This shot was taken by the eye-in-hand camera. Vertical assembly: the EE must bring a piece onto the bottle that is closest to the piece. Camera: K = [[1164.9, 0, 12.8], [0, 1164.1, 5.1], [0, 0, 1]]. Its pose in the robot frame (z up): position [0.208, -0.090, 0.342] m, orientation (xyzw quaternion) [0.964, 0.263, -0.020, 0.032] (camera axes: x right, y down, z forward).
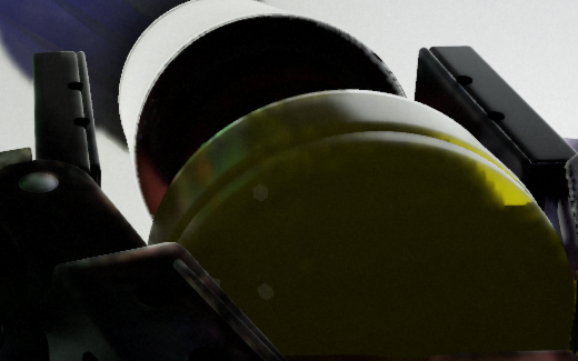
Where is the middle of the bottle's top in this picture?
(302, 182)

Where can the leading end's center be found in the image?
(331, 260)

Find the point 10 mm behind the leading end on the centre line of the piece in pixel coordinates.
(357, 314)

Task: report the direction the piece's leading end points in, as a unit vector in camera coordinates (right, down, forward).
[0.00, -0.32, 0.95]

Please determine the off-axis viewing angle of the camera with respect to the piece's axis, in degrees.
34.1

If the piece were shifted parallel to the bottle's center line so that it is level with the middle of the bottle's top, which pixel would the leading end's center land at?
(251, 161)

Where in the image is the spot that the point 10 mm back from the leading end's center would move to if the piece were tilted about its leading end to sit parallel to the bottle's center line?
(353, 287)

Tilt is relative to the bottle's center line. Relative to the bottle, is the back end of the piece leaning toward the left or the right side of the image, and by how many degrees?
Toward the right side, 3.0 degrees

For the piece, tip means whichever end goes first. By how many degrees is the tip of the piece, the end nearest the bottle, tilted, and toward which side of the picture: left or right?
3.0° to the left

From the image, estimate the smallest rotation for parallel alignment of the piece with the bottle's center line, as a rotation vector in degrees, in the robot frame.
[-12, -11, 0]

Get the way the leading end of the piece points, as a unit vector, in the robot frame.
[-0.18, 0.21, -0.96]

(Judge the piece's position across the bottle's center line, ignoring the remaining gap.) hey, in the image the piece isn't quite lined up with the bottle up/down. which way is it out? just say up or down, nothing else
up

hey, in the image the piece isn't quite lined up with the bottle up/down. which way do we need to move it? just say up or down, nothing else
down

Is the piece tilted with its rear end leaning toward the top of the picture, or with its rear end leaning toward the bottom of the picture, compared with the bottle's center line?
down

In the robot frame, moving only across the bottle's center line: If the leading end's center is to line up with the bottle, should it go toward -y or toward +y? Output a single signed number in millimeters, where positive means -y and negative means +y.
-1.1
